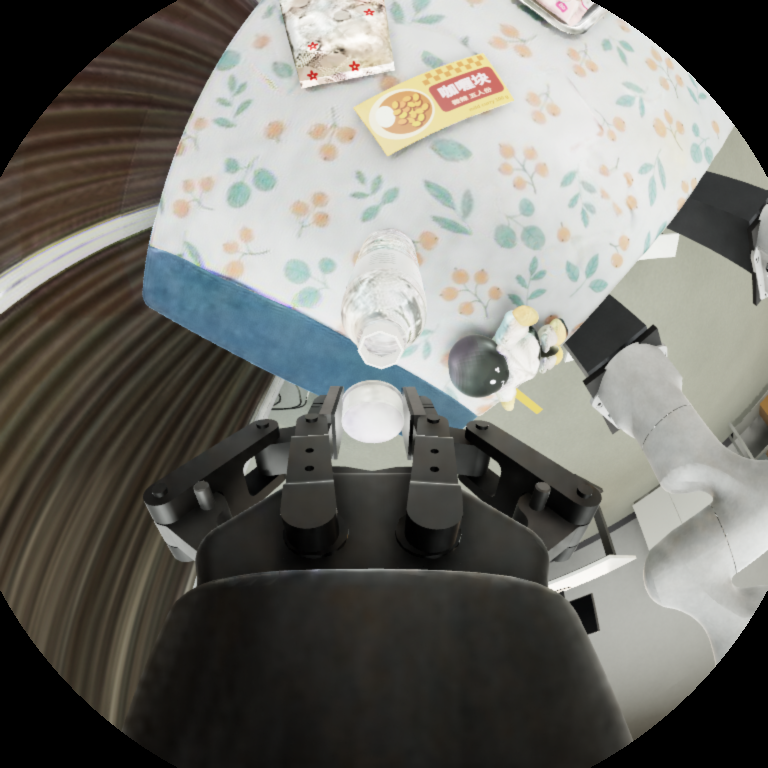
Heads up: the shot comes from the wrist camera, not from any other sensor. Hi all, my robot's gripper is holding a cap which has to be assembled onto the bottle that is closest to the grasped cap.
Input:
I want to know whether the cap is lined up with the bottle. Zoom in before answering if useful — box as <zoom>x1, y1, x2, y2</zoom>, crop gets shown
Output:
<zoom>300, 330, 470, 500</zoom>
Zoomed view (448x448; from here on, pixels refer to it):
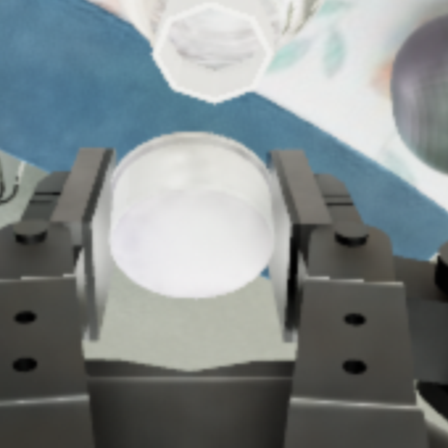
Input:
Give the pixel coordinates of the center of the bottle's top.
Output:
(212, 54)
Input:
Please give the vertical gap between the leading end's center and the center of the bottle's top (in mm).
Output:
30.9 mm
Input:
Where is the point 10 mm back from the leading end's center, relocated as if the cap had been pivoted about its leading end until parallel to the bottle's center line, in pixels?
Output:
(188, 232)
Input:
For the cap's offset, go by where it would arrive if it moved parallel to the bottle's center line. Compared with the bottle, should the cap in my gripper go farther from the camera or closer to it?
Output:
It should go closer to the camera.
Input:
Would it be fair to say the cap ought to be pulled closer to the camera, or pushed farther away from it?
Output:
pulled
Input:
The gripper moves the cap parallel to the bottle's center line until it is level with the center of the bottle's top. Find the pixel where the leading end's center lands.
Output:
(200, 98)
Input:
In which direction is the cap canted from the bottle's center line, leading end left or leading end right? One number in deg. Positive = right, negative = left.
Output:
-3
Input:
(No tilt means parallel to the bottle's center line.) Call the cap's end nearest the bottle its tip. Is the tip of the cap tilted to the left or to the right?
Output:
The tip is tilted to the left.
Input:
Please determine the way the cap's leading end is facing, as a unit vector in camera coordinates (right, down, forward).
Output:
[-0.03, -0.64, 0.77]
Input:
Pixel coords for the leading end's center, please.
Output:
(191, 195)
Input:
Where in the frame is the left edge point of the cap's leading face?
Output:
(109, 191)
